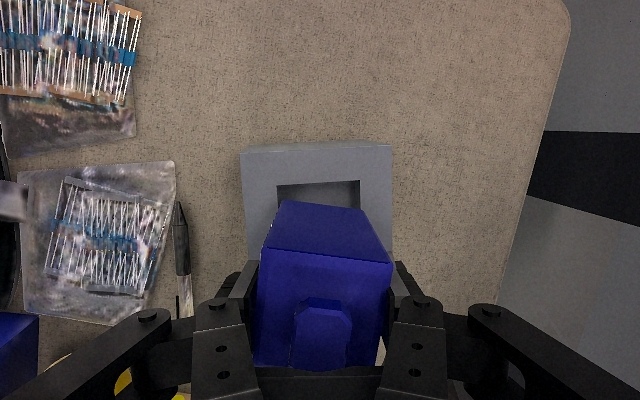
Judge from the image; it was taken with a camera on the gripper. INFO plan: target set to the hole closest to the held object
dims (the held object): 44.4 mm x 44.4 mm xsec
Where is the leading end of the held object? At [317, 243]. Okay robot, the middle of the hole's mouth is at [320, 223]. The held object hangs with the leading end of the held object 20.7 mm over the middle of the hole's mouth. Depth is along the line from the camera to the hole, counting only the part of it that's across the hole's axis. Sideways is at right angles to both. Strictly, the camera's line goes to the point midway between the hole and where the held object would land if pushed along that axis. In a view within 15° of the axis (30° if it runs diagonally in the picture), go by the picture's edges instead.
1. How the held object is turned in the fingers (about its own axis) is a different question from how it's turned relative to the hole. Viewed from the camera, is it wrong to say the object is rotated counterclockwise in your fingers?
Yes

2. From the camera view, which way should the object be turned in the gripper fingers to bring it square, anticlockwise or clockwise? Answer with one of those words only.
anticlockwise

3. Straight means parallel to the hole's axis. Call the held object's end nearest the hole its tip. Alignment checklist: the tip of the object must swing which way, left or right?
left

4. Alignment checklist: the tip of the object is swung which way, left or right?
right

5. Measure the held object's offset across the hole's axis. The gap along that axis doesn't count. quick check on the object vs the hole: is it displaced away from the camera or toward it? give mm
away from the camera, 3.8 mm

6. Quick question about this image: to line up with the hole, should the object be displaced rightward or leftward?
It should be displaced rightward.

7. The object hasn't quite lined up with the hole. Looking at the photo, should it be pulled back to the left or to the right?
It should be pulled back to the right.

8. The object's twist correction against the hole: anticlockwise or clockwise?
The twist correction is anticlockwise.

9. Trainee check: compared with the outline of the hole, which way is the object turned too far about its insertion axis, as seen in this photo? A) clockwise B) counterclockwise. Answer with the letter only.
A
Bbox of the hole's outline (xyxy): [275, 179, 362, 265]
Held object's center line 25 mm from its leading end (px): [317, 260]
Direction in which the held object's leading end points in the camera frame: [-0.01, -0.20, 0.98]
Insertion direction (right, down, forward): [-0.12, -0.20, 0.97]
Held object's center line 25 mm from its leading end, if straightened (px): [323, 260]
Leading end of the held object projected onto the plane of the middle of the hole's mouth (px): [313, 232]
